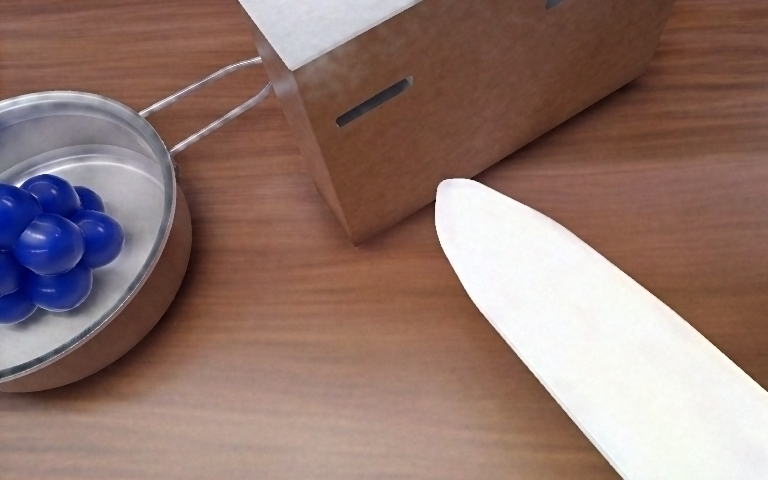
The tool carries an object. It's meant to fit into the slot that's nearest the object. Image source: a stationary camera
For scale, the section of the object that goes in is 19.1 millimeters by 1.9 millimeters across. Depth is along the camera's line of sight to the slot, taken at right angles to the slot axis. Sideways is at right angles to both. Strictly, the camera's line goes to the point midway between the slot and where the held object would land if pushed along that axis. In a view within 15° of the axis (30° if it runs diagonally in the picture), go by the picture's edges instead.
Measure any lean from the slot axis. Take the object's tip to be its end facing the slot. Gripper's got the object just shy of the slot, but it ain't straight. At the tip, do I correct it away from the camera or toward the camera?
Toward
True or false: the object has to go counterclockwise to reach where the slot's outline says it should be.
False.
